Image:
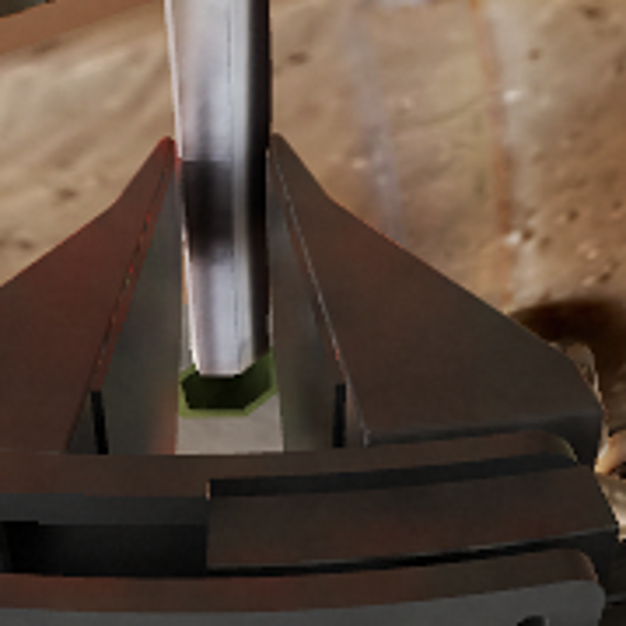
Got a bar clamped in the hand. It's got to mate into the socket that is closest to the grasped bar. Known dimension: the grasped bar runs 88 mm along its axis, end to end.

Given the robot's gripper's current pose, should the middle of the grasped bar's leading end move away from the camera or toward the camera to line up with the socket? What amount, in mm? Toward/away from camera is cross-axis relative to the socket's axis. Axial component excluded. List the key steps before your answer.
Leading end at [230, 357], socket at [230, 381]
Gap along the axis ≈ 2.8 mm
Pushed straight in, it lands at [230, 367]
Its miss has a component of 13.4 px away from the camera
Scale that way ≈ 3.93 px/mm
Offset = 13.4 / 3.93 = 3.4 mm
=> toward, 3.4 mm
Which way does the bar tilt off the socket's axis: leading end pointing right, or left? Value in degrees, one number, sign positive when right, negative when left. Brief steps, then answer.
Leading end at [230, 357]
50 mm back along its center line: [220, 130]
If it were straight, that would be at [222, 117]
The difference has a component of 2.4 px left
At about 6.79 px/mm, that's 2.4 / 6.79 = 0.4 mm
Its tail end leans asin(0.4 / 50) = 0° that way
=> 0
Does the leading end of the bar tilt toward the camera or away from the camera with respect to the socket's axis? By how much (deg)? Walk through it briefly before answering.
If it were straight, the bar would be seen about 45° from end-on
It's seen about 41° from end-on
Its tail end leans 45 - 41 = 4° toward the camera, so its leading end points away from the camera
=> away, 4°
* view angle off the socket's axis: 44°
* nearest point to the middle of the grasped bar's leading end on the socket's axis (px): [230, 370]
